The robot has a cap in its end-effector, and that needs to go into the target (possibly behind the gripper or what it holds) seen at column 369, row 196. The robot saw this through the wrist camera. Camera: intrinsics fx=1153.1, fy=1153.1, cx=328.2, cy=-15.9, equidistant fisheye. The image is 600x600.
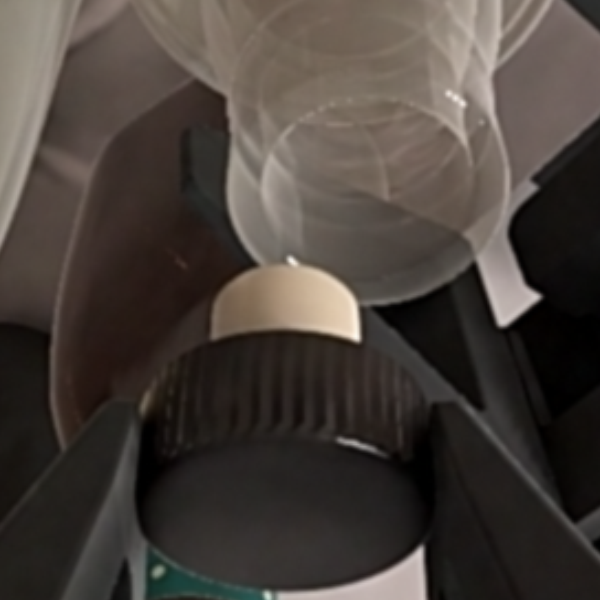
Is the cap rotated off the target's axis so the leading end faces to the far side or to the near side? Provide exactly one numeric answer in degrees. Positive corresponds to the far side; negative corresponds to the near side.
-8

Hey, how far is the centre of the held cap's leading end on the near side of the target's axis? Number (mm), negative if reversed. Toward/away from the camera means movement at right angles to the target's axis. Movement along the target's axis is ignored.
-11.1

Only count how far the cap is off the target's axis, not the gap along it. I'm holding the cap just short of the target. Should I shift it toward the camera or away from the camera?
I should shift it toward the camera.

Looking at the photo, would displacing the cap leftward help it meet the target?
No

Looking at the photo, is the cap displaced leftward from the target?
Yes

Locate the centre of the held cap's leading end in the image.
(285, 309)

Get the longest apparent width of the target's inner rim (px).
218 px

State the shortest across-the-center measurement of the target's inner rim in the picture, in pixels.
181 px

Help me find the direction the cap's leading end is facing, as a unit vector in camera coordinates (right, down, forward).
[-0.02, -0.52, 0.86]

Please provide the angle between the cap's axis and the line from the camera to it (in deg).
47°

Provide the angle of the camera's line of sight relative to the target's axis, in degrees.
33°

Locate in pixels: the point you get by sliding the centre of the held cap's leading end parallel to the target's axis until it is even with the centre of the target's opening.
(285, 282)

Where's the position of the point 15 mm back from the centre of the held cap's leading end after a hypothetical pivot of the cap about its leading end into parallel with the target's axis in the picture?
(283, 405)

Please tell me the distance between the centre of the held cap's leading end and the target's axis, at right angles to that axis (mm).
14.4 mm

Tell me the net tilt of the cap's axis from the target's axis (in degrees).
8°
